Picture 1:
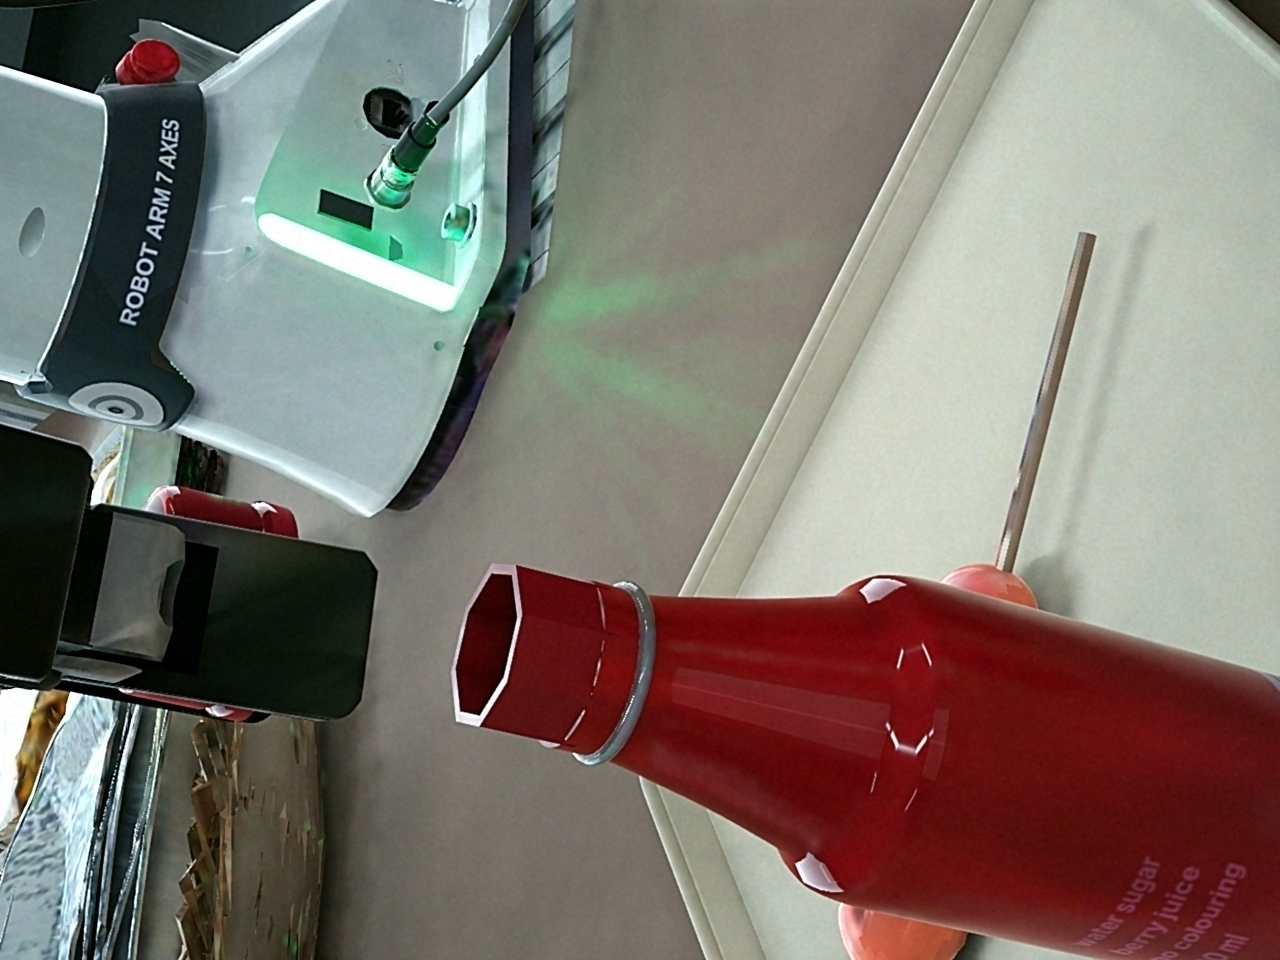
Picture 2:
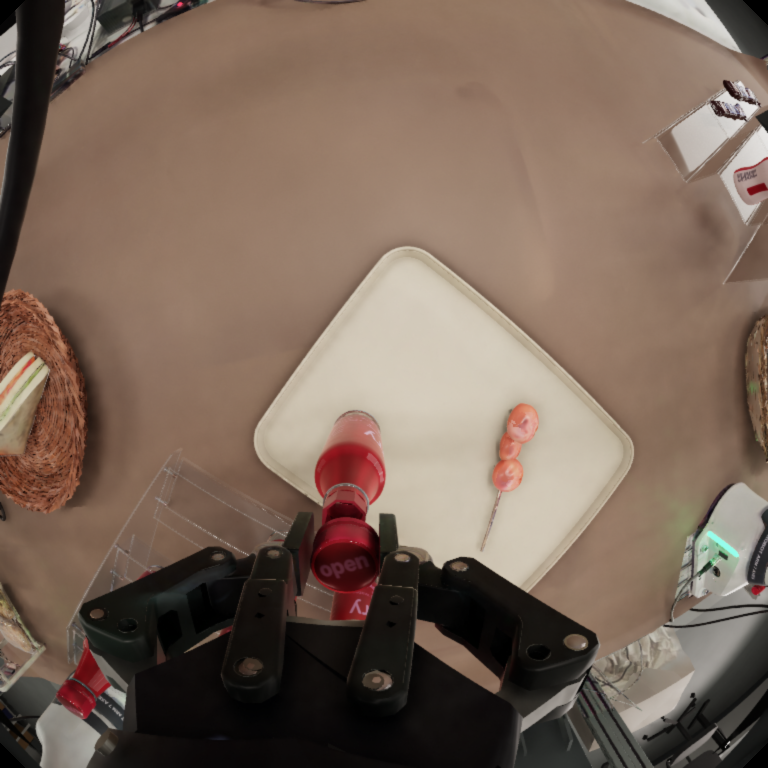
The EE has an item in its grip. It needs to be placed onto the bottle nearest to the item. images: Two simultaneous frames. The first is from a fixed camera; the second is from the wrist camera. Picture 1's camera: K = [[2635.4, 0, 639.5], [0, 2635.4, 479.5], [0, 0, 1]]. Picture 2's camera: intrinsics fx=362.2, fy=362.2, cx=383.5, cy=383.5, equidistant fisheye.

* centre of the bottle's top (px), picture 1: (485, 643)
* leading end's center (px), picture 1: (260, 613)
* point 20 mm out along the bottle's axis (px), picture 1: (349, 611)
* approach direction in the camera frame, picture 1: [0.89, 0.24, 0.38]
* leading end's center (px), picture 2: (347, 546)
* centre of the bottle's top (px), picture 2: (343, 519)
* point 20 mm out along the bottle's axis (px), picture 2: (340, 538)
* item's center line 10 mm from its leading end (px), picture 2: (345, 558)
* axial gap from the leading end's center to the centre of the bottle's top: 30.9 mm
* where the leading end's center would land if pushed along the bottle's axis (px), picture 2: (350, 515)
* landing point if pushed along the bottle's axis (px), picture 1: (472, 662)
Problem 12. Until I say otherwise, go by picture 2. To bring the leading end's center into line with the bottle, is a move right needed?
no
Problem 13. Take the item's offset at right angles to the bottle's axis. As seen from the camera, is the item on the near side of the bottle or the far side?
near
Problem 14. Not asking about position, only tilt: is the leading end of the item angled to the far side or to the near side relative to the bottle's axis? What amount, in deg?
1° to the far side
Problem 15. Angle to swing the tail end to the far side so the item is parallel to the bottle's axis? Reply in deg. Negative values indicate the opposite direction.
1
